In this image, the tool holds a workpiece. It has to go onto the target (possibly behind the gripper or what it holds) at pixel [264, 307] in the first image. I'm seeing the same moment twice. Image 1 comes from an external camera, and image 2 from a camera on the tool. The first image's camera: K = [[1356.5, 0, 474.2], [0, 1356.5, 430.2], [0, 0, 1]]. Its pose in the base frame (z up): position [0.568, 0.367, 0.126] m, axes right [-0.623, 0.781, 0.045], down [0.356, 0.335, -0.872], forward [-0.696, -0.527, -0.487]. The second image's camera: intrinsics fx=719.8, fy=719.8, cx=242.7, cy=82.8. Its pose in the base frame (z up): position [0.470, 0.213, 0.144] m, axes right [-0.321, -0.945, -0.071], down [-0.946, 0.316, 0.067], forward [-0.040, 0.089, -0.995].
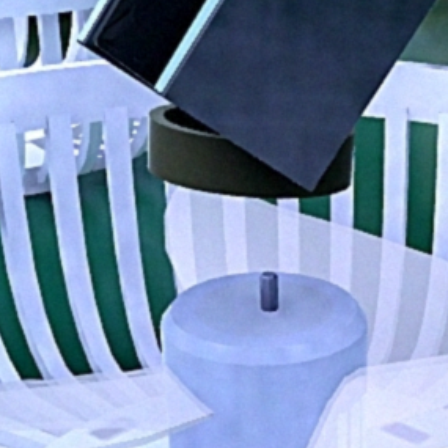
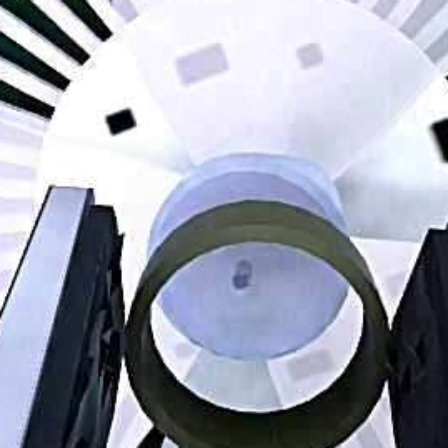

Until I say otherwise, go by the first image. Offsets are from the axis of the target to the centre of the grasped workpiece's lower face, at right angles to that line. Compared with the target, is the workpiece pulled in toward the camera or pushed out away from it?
Pushed out
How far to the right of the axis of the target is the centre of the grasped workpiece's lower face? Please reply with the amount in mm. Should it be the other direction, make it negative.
-1.2
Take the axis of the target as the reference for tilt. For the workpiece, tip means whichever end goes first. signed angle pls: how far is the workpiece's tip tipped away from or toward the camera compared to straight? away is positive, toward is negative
-6°
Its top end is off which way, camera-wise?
Away from the camera.
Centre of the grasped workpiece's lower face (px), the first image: (250, 173)
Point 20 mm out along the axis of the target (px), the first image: (259, 177)
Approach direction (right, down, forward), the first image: [-0.05, 0.87, 0.49]
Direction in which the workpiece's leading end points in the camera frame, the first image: [-0.11, 0.92, 0.38]
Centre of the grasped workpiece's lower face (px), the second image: (256, 316)
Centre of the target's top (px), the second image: (248, 264)
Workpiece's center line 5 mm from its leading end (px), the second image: (257, 339)
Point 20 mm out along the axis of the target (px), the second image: (236, 319)
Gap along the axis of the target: 19.9 mm
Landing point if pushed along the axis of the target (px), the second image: (264, 262)
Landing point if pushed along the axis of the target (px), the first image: (255, 302)
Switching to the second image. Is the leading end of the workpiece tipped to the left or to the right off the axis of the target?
Left
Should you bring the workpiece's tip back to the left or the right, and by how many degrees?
The right, 5°
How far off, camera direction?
0.7 mm too close to the camera.
